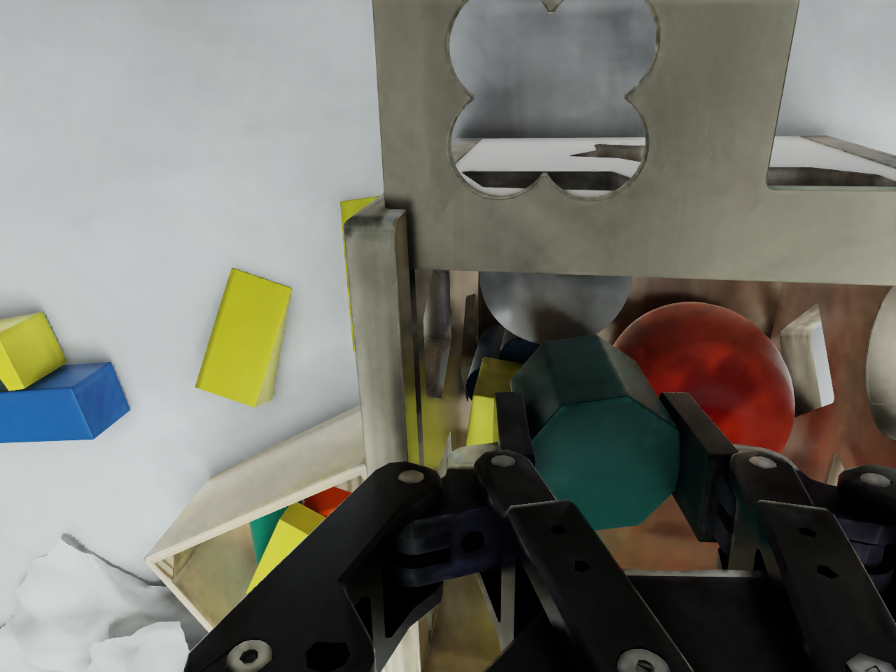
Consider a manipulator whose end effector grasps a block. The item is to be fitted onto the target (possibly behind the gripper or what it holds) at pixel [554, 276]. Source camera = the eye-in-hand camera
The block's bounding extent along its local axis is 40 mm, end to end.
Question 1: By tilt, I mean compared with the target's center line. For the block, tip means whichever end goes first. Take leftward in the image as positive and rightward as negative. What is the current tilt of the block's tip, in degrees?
8°
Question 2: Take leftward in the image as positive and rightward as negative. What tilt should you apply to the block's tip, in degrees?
-8°
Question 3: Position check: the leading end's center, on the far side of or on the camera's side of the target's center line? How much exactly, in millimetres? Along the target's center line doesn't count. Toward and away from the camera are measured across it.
far side, 27.1 mm
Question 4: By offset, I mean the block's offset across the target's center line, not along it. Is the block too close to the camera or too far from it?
Too far
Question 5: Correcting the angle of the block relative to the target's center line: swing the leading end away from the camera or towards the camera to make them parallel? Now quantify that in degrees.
towards, 2°
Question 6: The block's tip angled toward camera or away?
away
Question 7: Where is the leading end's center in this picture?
(575, 393)
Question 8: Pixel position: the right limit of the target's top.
(633, 275)
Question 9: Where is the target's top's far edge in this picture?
(554, 346)
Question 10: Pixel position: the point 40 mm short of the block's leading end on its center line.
(601, 467)
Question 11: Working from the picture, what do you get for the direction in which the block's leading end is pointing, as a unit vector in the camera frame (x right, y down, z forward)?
[0.03, -0.36, 0.93]
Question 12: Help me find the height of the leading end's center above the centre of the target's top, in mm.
31.5 mm
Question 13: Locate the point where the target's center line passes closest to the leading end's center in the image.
(552, 311)
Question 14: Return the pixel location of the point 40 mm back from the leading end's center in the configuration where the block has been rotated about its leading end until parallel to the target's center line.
(577, 472)
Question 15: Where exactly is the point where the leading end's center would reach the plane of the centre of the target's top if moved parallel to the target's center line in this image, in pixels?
(574, 350)
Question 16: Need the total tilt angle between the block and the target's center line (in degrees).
8°
